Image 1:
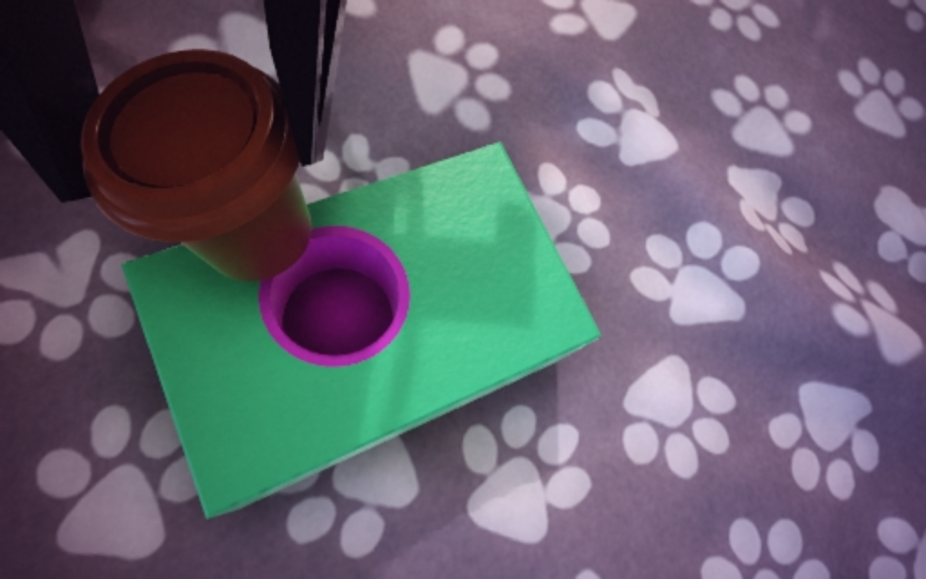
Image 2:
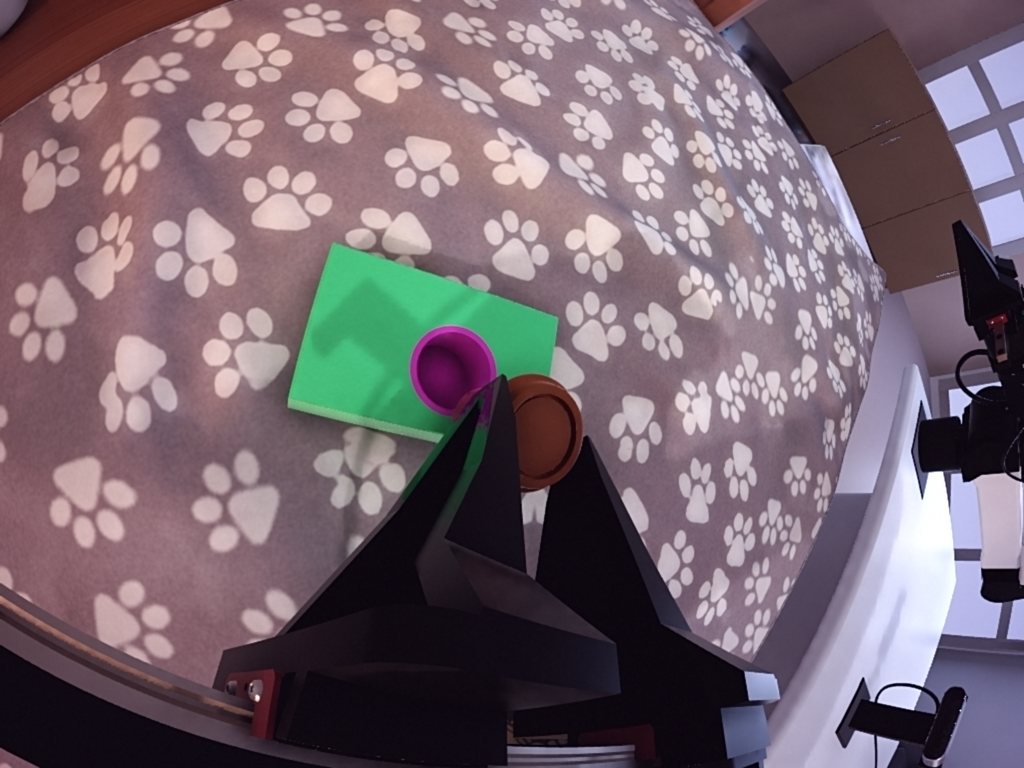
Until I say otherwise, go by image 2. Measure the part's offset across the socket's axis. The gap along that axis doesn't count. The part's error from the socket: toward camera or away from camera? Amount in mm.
Away from camera, 1.0 mm.
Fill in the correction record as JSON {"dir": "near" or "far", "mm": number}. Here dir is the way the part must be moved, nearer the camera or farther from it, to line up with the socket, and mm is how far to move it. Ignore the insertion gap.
{"dir": "near", "mm": 1.0}
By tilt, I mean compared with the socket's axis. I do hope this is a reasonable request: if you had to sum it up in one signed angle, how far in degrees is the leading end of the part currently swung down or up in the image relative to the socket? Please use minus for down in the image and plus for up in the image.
+13°
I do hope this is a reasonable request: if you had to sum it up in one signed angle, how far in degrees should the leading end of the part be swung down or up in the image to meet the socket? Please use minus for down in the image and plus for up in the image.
-13°
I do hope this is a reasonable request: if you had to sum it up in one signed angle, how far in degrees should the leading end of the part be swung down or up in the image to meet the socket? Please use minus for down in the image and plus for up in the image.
-13°
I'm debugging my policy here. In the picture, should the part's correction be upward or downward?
Upward
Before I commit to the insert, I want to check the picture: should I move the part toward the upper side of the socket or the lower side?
Move it toward the upper side in the picture.
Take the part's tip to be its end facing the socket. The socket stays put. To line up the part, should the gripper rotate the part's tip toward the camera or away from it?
Rotate the tip 2° away from the camera.
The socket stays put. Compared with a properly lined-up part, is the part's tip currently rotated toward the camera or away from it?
The tip is rotated 2° toward the camera.
